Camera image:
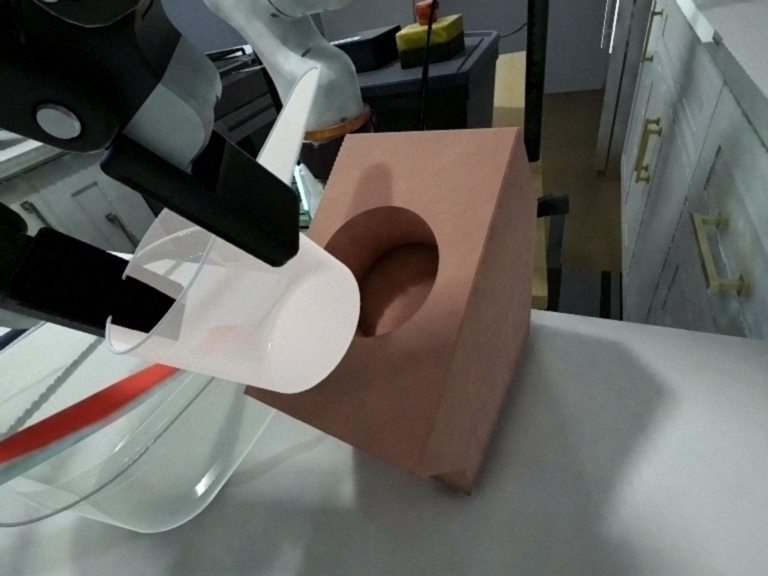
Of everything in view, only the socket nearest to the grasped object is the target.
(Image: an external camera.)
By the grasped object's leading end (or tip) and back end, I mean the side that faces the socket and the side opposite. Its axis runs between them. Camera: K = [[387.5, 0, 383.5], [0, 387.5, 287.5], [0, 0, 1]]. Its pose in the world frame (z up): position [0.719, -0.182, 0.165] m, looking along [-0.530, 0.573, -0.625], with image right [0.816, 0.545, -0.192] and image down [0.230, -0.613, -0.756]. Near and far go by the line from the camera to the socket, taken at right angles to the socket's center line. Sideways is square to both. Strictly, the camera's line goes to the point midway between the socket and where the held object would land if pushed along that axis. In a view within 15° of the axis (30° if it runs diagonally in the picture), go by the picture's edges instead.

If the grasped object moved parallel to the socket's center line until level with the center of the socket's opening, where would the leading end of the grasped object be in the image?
(323, 330)

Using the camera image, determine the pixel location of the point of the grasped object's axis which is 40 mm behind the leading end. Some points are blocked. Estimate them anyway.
(194, 270)

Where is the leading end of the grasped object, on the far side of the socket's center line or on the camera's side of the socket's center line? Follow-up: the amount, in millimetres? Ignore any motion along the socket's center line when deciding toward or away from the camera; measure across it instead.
far side, 4 mm

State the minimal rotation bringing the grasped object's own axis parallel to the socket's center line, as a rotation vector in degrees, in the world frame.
[2, 11, 7]

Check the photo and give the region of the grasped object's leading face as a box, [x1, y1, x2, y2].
[267, 266, 363, 393]

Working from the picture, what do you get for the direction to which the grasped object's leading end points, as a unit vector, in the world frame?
[0.22, 0.47, -0.86]

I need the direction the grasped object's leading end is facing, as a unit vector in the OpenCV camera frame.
[0.60, 0.41, 0.68]

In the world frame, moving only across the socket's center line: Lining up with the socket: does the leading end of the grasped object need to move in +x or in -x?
+x

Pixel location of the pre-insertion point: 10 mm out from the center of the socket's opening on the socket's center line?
(356, 256)

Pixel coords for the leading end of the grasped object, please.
(311, 325)

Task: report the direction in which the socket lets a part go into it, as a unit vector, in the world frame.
[0.00, 0.51, -0.86]

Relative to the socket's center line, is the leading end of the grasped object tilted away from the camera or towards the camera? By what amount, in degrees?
towards, 13°

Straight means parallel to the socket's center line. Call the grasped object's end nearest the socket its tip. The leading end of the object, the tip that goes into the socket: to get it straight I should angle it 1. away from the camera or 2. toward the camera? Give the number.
1
